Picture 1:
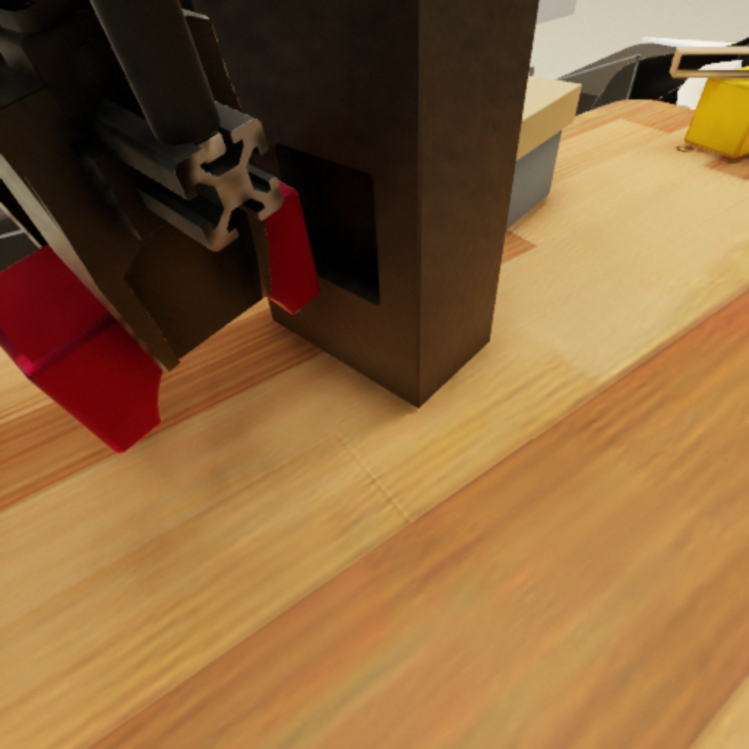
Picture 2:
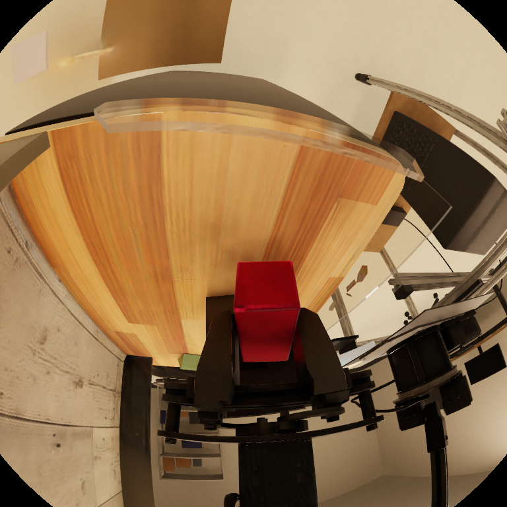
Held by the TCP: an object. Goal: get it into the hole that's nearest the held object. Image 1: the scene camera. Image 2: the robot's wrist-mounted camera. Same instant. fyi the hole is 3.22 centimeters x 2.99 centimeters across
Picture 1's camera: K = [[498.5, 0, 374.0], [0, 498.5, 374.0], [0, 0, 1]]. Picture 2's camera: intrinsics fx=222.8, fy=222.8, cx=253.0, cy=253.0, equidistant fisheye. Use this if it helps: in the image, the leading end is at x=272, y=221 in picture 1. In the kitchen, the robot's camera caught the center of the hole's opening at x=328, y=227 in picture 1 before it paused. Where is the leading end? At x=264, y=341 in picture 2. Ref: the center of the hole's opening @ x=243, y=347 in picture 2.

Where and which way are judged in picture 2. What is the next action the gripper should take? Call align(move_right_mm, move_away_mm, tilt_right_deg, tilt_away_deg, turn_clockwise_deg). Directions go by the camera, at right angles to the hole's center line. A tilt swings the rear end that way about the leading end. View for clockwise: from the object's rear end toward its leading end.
align(-14.7, -1.2, -1, -8, -6)

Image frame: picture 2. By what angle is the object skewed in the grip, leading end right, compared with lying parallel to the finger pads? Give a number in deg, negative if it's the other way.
0
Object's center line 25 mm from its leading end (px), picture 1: x=188, y=280
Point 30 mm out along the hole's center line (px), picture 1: x=222, y=287
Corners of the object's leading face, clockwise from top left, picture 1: x=214, y=142, x=300, y=187, x=323, y=293, x=251, y=246
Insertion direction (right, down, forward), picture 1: [0.67, -0.55, 0.50]
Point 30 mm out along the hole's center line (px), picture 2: x=239, y=332
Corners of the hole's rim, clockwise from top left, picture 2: x=221, y=328, x=262, y=324, x=268, y=367, x=223, y=371
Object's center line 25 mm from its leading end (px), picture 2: x=265, y=322
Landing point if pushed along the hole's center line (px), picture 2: x=264, y=343
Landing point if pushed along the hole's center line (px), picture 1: x=288, y=213

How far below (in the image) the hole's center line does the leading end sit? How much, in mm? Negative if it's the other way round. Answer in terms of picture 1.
-7.2

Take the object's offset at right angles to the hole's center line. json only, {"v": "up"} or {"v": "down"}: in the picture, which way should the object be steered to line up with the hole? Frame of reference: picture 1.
{"v": "down"}

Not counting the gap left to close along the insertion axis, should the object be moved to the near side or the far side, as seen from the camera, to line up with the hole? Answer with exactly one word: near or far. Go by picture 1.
near

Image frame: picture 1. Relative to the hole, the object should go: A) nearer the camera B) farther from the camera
A
